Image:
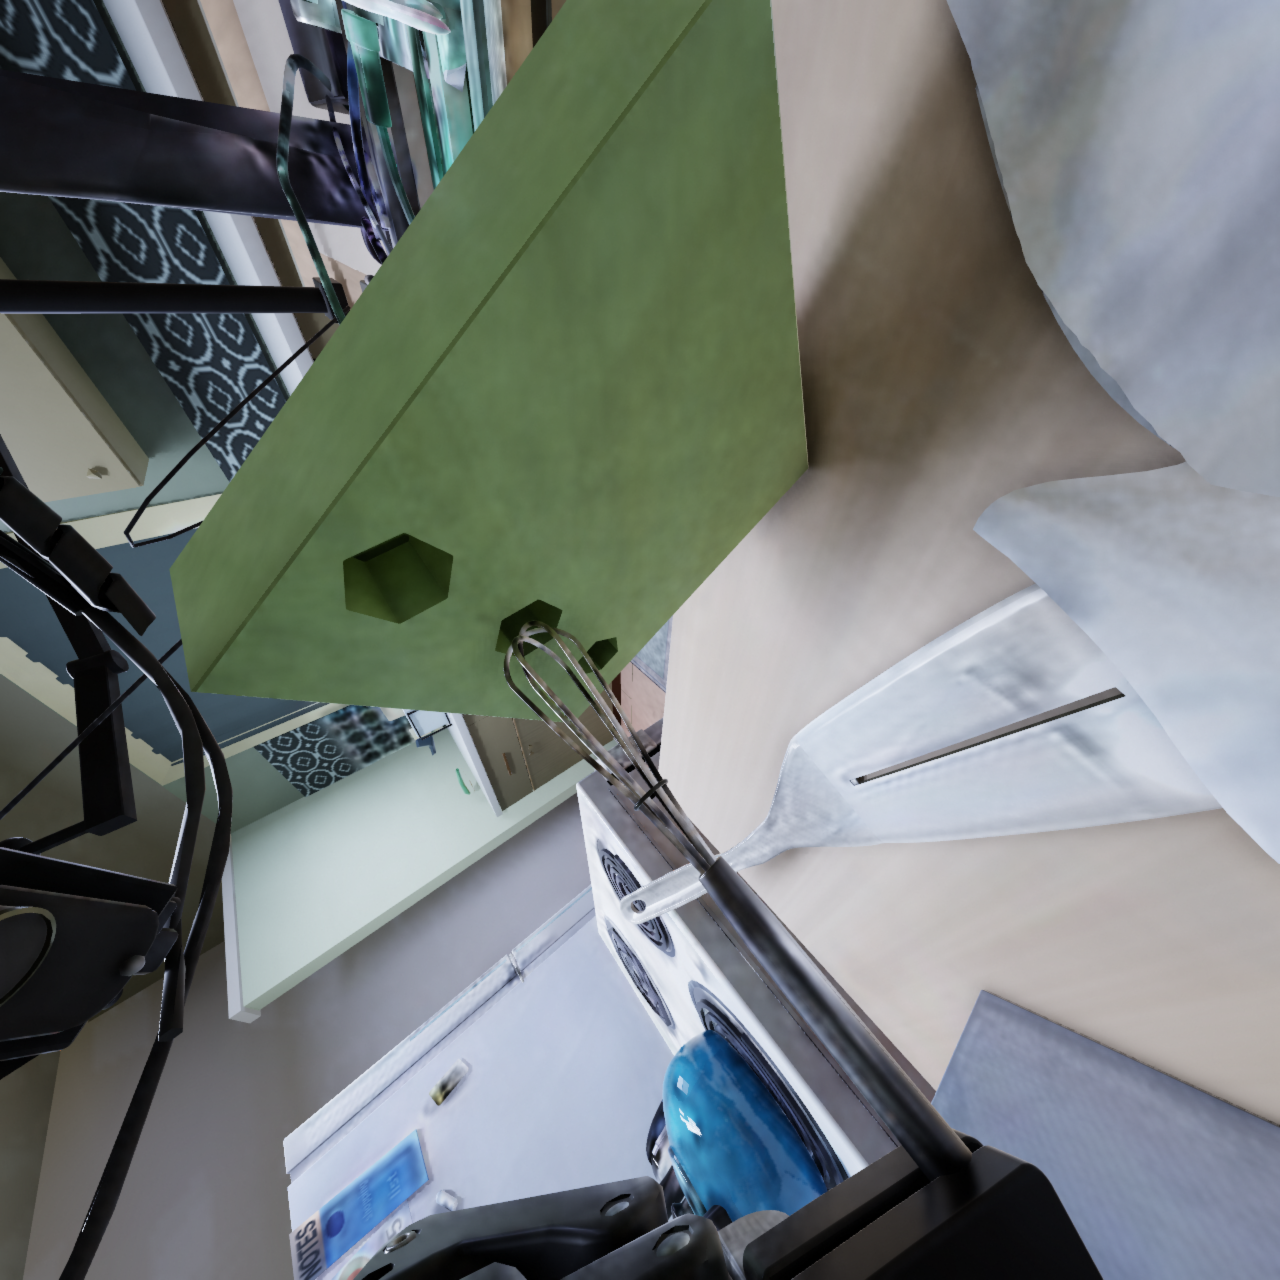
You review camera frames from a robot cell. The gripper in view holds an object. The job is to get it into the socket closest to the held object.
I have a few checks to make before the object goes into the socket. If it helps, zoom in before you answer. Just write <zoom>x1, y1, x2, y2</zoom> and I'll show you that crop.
<zoom>370, 540, 710, 880</zoom>
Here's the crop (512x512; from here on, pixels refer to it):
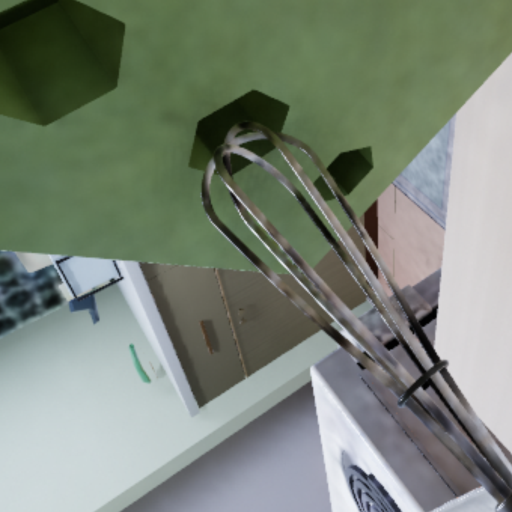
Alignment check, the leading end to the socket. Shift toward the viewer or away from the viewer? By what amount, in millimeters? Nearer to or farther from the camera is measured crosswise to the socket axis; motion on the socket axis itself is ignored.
5.7 mm away
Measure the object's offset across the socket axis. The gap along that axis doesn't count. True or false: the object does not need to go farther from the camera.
False
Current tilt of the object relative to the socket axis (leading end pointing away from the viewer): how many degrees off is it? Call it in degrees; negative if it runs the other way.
-4
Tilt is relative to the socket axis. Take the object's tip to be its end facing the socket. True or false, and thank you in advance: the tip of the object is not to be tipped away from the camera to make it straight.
False
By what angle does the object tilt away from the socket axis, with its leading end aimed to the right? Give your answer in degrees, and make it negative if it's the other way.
-1
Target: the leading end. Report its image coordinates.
(226, 138)
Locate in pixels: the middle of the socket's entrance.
(240, 135)
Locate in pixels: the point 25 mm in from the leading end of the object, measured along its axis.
(318, 253)
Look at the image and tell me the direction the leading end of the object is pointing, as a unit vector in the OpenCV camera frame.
[-0.64, -0.67, 0.38]
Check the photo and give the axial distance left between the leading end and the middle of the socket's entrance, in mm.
3.3
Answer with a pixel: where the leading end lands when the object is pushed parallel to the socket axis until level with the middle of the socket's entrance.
(216, 126)
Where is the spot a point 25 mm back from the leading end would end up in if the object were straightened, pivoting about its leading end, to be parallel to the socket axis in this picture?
(312, 252)
